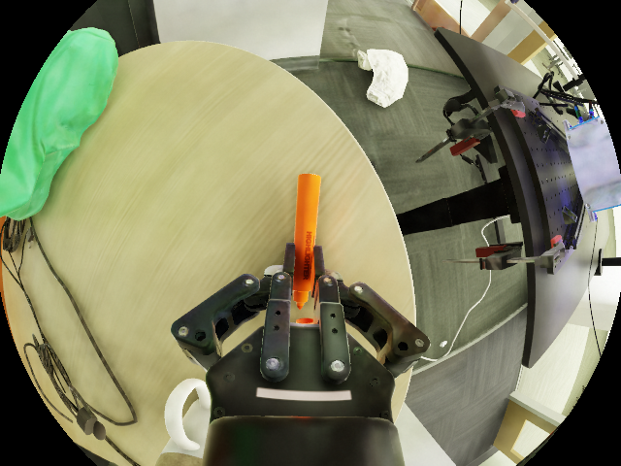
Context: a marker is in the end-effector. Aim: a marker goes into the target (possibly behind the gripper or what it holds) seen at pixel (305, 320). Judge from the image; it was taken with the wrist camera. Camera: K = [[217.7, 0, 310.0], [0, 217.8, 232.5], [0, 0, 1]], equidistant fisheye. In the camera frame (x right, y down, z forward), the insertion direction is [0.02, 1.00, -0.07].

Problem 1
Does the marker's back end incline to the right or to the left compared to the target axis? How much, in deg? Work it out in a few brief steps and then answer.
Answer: Leading end at (299, 310)
50 mm back along its center line: (304, 248)
If it were straight, that would be at (298, 248)
The difference has a component of 5.6 px to the right
At about 1.29 px/mm, that's 5.6 / 1.29 = 4.3 mm
Its back end leans asin(4.3 / 50) = 5° that way, so its leading end points to the left
Final answer: Right, 5°
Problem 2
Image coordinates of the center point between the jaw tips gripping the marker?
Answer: (303, 253)
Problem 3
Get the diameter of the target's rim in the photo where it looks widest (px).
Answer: 15 px
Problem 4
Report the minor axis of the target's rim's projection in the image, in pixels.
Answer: 5 px
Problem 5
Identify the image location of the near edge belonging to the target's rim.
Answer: (305, 323)
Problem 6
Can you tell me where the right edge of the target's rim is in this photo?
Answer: (313, 320)
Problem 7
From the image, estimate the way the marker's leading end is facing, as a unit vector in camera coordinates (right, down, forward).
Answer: [-0.07, 1.00, 0.01]
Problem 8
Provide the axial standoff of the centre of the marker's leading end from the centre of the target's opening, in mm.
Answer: 9.0 mm
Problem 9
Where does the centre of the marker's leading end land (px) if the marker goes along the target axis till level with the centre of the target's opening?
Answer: (299, 320)
